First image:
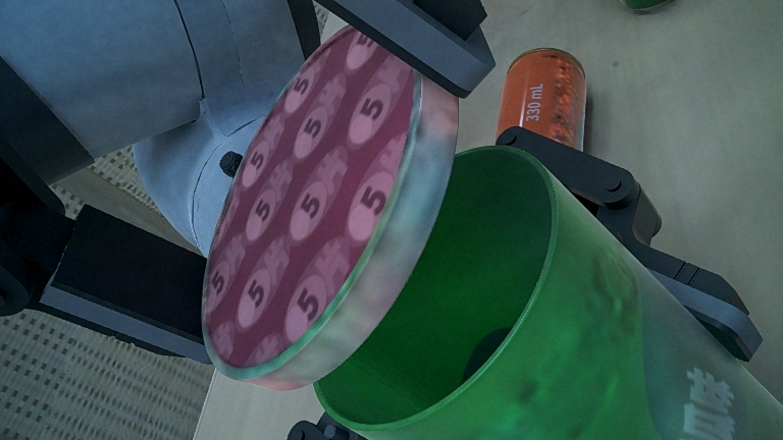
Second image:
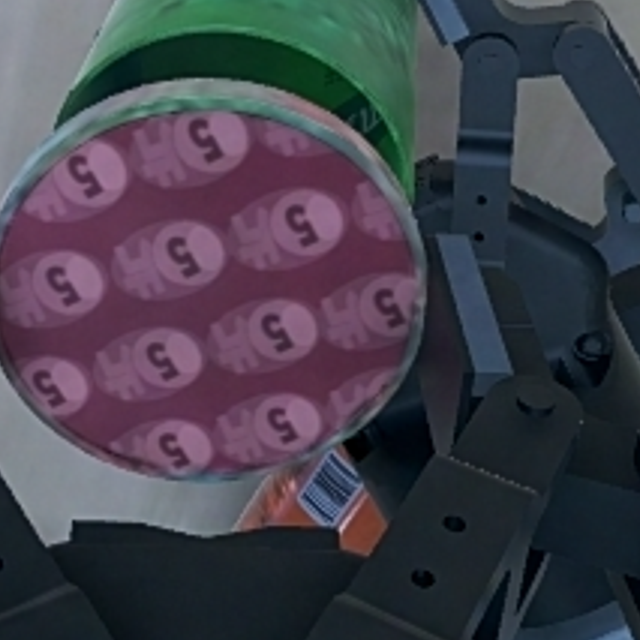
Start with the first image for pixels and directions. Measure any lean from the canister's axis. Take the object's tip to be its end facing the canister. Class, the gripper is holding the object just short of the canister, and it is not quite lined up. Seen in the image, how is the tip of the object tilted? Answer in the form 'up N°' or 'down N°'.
up 12°
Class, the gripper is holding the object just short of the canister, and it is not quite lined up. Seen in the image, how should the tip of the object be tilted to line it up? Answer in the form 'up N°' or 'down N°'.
down 12°
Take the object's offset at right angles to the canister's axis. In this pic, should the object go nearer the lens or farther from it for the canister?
Nearer
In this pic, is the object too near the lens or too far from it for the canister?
Too far
